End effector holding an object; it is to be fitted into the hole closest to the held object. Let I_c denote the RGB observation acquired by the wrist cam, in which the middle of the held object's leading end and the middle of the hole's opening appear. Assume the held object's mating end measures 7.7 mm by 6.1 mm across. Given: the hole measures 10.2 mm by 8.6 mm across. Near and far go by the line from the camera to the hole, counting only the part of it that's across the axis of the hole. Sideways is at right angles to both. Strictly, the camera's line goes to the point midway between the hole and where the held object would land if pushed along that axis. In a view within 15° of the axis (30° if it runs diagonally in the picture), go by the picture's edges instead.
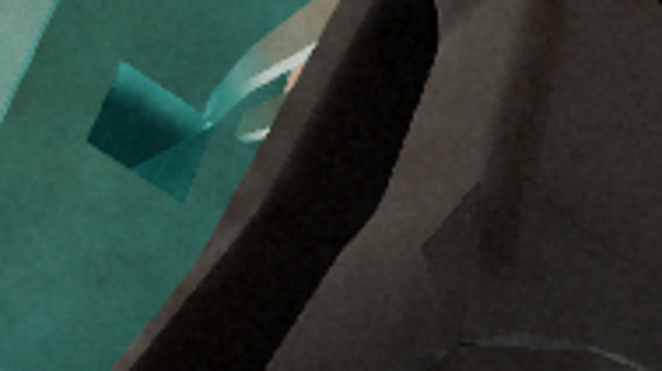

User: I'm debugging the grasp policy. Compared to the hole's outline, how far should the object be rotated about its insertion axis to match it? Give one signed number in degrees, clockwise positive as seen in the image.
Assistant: 4°

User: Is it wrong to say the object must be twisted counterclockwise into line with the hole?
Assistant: Yes

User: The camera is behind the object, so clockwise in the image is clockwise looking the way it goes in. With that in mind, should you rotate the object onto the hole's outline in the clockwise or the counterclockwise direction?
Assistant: Rotate it in the clockwise direction.

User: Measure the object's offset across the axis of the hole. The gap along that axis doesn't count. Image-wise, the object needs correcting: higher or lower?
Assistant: Higher

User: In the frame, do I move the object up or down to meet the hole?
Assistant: up
